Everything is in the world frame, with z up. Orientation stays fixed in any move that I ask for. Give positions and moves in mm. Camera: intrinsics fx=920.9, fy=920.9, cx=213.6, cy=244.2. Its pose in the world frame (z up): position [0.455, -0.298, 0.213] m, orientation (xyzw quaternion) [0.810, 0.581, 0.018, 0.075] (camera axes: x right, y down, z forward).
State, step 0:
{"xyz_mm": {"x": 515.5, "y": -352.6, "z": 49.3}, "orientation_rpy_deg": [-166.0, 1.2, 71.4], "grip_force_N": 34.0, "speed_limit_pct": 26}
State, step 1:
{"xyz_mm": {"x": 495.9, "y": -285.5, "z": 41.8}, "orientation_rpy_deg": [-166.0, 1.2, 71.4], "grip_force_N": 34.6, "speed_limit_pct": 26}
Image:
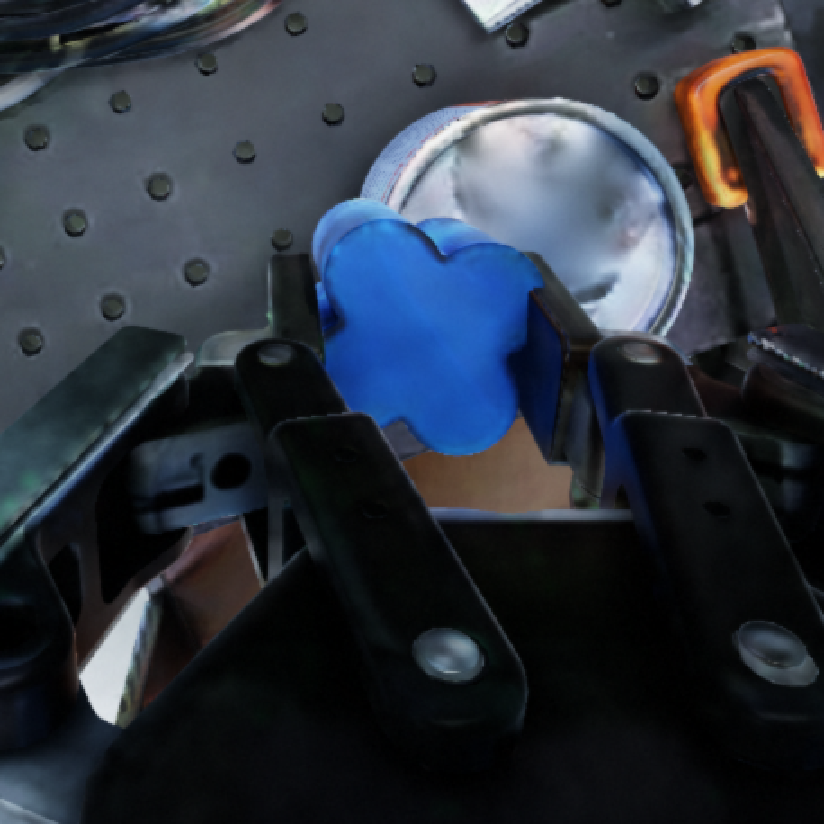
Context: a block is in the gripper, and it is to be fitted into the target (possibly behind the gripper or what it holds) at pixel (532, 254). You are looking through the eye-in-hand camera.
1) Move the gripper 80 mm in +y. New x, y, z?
{"x": 495.9, "y": -205.5, "z": 41.8}
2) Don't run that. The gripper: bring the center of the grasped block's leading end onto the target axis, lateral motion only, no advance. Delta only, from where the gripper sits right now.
{"x": 1.7, "y": 30.4, "z": 0.0}
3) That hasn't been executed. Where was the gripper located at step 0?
{"x": 515.5, "y": -352.6, "z": 49.3}
